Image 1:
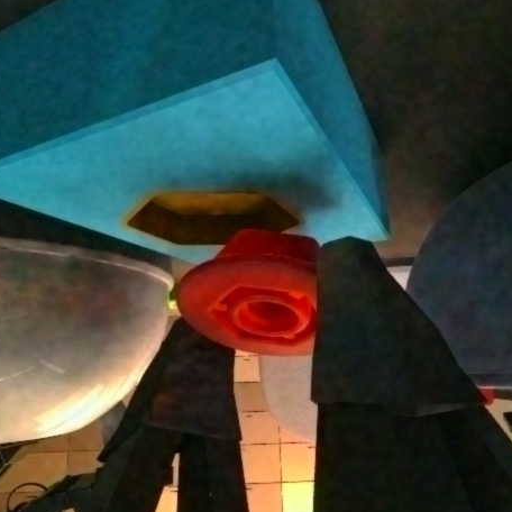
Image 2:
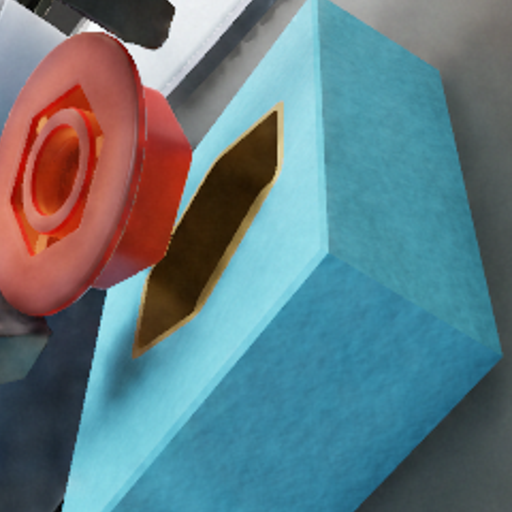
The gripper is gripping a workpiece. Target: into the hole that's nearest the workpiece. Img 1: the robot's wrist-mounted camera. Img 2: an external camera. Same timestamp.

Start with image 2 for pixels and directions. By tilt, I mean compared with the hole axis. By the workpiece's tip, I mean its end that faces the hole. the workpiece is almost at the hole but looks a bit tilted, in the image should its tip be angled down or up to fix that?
its tip should be angled down.

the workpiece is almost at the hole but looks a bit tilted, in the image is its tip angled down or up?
its tip is angled up.

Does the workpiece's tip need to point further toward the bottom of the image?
Yes

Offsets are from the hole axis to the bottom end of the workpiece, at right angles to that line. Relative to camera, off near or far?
Far

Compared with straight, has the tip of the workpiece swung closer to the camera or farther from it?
farther

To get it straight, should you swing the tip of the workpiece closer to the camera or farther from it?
closer

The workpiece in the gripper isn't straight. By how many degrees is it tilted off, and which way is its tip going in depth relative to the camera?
21°, tip away from the camera
